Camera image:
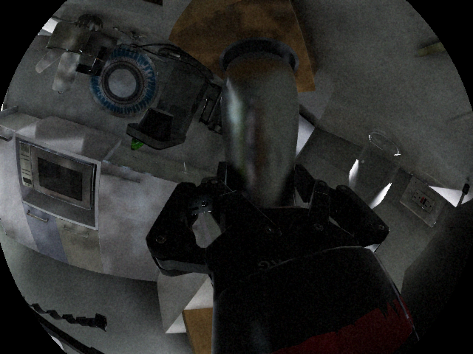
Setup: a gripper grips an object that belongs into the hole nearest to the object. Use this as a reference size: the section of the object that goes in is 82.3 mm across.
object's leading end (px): (259, 71)
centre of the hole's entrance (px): (258, 65)
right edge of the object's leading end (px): (291, 72)
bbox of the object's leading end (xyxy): [227, 50, 291, 87]
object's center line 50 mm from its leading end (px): (260, 107)
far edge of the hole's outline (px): (259, 83)
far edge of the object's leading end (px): (259, 87)
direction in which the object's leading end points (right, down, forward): [0.03, -1.00, 0.02]
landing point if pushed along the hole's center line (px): (259, 68)

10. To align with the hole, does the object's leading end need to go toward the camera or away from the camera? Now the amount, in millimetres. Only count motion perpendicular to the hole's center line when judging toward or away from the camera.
toward, 6.5 mm

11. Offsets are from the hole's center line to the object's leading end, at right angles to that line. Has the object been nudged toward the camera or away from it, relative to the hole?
Away from it

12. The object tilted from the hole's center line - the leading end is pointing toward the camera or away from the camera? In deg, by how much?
0°
